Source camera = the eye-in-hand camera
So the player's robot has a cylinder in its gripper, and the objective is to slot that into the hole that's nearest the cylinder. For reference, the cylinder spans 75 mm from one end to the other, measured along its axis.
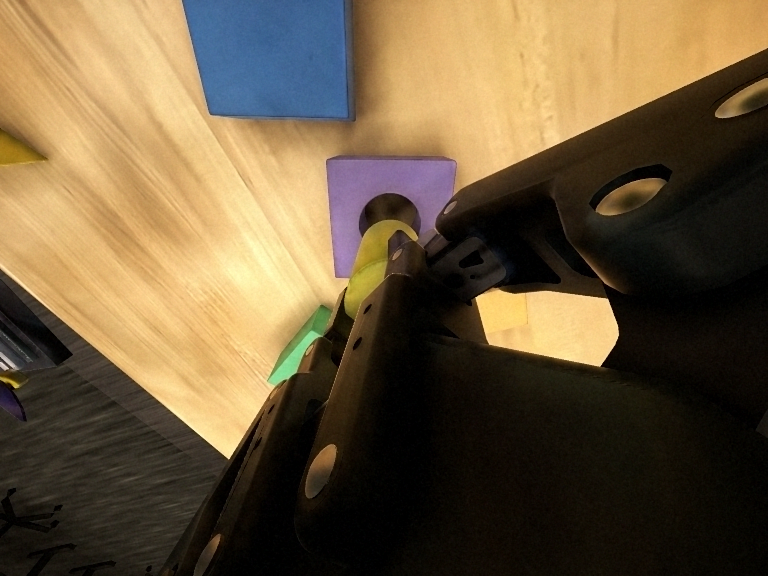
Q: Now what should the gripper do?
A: Tilt the cylinder's back end 4.1° away from the camera, pivoting on its leading end. Move the cylinder 14.1 mm toward the camera. Then push it straight in.

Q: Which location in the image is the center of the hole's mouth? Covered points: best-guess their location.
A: (389,225)

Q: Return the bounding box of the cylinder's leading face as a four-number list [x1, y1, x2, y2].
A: [360, 219, 420, 277]

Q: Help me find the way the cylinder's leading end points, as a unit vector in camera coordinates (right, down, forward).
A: [0.02, -0.42, 0.91]

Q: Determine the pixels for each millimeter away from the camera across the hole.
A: 1.6

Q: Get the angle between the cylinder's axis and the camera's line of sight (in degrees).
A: 16.9°

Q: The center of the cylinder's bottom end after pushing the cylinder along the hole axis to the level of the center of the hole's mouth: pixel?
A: (390,246)
